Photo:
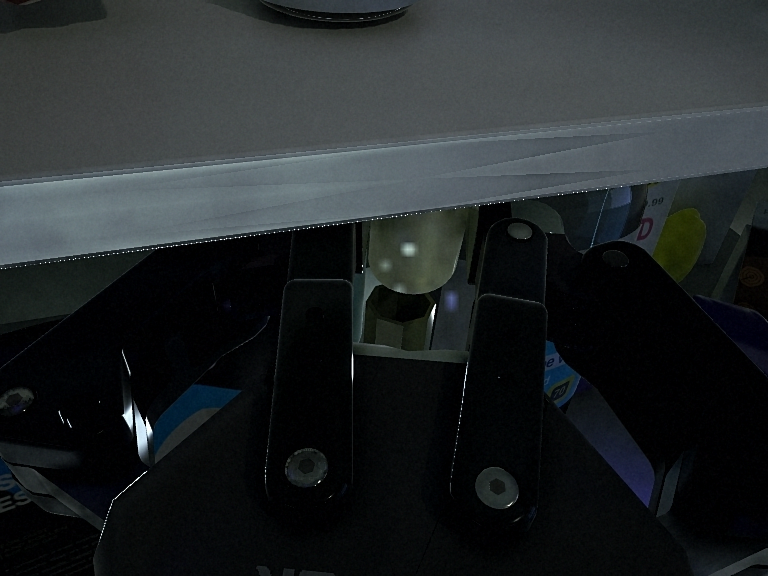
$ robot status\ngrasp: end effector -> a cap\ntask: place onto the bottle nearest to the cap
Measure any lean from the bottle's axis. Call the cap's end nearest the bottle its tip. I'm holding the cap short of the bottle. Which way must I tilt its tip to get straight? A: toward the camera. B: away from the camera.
A
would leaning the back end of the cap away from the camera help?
yes
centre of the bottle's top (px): [400, 302]
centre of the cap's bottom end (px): [412, 260]
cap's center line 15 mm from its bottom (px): [416, 224]
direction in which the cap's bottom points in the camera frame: [-0.04, 0.60, 0.80]
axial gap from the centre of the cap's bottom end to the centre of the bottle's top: 16.0 mm
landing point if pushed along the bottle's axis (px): [407, 303]
